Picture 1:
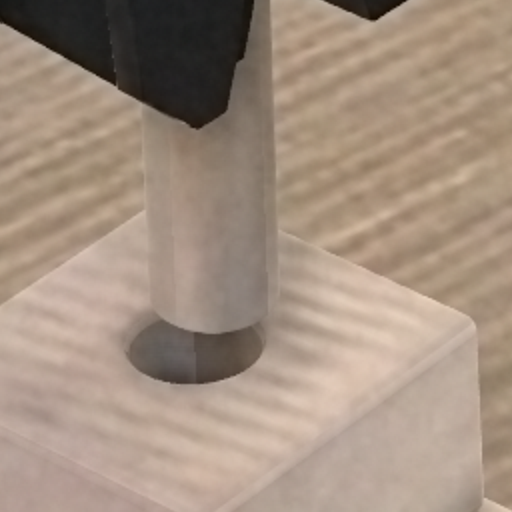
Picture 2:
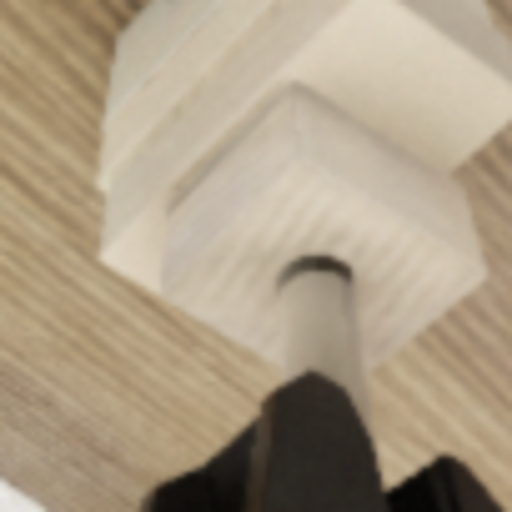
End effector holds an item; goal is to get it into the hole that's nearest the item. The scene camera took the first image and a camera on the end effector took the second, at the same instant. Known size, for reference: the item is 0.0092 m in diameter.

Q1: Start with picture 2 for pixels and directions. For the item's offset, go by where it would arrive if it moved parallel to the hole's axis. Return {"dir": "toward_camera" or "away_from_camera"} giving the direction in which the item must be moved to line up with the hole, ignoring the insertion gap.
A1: {"dir": "away_from_camera"}

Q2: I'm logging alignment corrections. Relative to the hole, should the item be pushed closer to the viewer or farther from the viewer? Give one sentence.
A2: It should be pushed farther from the viewer.

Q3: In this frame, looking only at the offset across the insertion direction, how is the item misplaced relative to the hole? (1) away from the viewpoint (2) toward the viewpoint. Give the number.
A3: 2
